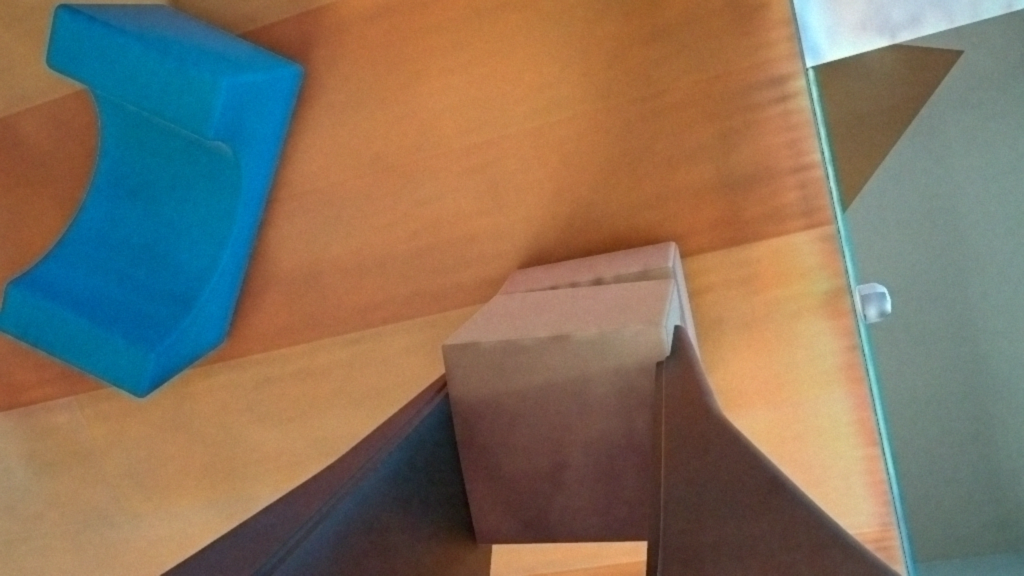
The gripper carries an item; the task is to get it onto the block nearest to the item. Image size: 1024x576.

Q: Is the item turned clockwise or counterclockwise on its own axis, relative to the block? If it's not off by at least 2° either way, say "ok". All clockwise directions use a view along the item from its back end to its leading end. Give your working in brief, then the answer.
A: Across its leading end, its midline runs from (505,379) to (685,367)
Matched to the block, that would run from (507,386) to (684,359)
So it's rolled about 5° clockwise
Answer: Clockwise
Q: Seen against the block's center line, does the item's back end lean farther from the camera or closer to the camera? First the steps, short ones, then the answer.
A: If it were straight, the item would be seen about 25° from end-on
It's seen about 19° from end-on
Its back end leans 25 - 19 = 6° closer to the camera, so its leading end points farther from the camera
Answer: Closer
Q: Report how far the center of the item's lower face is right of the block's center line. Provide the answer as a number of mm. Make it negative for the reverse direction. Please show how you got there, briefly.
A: Leading end at (593,373), block at (599,363)
Gap along the axis ≈ 4.1 mm
Pushed straight on, it lands at (596,363)
Its miss has a component of 2.5 px left
Scale that way ≈ 6.0 px/mm
Offset = 2.5 / 6.0 = 0.4 mm
Answer: -0.4
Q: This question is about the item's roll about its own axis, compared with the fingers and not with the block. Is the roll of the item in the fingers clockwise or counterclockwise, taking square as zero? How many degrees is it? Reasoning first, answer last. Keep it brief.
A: Across its leading end, its midline runs from (505,379) to (685,367)
Square in the fingers, that would run from (507,387) to (684,359)
So it's rolled about 5° clockwise
Answer: Clockwise, 5°
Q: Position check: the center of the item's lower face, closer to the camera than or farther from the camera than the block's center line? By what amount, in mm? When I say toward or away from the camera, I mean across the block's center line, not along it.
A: Farther, 0.3 mm
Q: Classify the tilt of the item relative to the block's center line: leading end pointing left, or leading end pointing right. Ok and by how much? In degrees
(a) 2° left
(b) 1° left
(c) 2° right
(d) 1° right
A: c
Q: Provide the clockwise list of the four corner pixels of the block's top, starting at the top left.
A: (490,296), (674,263), (708,429), (531,452)
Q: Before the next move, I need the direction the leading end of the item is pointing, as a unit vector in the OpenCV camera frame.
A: [0.22, -0.21, 0.95]
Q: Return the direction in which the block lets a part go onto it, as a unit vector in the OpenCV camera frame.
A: [0.21, -0.31, 0.93]
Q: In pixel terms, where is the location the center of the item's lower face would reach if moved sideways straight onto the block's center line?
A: (596,372)
